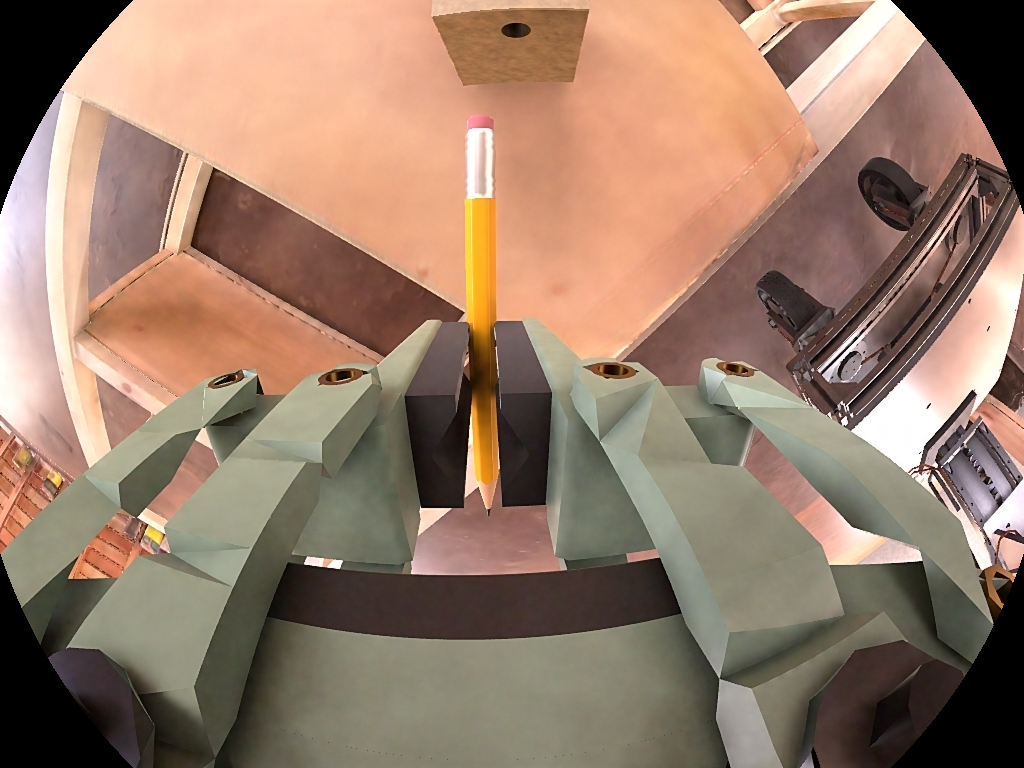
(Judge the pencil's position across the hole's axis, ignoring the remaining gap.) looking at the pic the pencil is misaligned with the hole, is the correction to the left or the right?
to the right

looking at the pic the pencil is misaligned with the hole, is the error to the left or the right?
to the left

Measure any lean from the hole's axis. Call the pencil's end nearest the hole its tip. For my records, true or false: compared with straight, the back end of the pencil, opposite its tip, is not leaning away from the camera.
False

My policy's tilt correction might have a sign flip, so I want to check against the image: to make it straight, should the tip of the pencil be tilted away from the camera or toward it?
The tip should be tilted away from the camera.

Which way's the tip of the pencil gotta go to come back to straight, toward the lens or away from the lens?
Away

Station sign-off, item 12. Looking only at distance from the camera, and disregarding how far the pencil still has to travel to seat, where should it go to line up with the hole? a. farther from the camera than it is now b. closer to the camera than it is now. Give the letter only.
a

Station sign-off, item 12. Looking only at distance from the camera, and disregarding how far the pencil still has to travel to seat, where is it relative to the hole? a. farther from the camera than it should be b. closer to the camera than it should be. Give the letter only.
b

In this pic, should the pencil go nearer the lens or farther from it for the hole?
Farther
